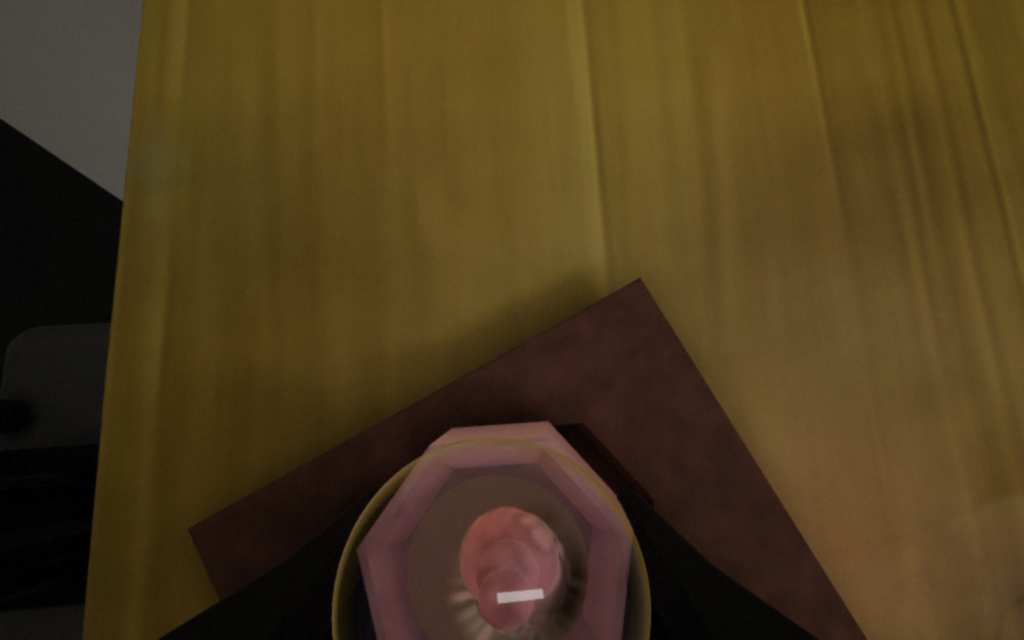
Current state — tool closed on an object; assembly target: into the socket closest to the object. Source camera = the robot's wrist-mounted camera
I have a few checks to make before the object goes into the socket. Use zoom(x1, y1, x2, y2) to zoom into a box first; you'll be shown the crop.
zoom(300, 190, 750, 640)
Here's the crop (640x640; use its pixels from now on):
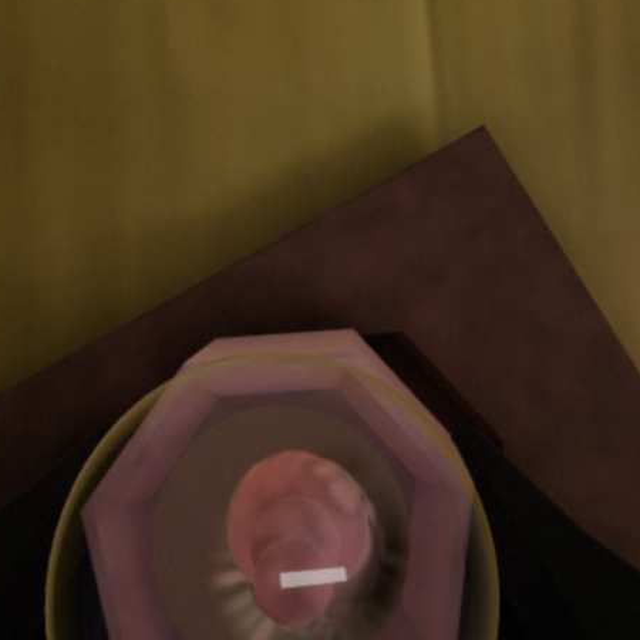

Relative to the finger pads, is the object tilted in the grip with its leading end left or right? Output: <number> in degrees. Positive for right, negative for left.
1

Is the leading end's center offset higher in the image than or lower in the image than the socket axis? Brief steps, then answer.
Leading end at [294, 482], socket at [342, 495]
Gap along the axis ≈ 2.5 mm
Pushed straight in, it lands at [293, 480]
Its miss has a component of 16.1 px up in the image
Scale that way ≈ 6.83 px/mm
Offset = 16.1 / 6.83 = 2.4 mm
Answer: higher

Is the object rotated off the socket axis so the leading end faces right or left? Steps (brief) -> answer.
Leading end at [294, 482]
50 mm back along its center line: [280, 572]
If it were straight, that would be at [325, 568]
The difference has a component of 45.4 px left
At about 11.03 px/mm, that's 45.4 / 11.03 = 4.1 mm
Its rear end leans asin(4.1 / 50) = 5° that way, so its leading end points right
Answer: right

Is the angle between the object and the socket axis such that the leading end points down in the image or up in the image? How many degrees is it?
0°
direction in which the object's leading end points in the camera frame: [0.02, 0.20, 0.98]
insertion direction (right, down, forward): [-0.07, 0.21, 0.98]
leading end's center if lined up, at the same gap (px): [344, 498]
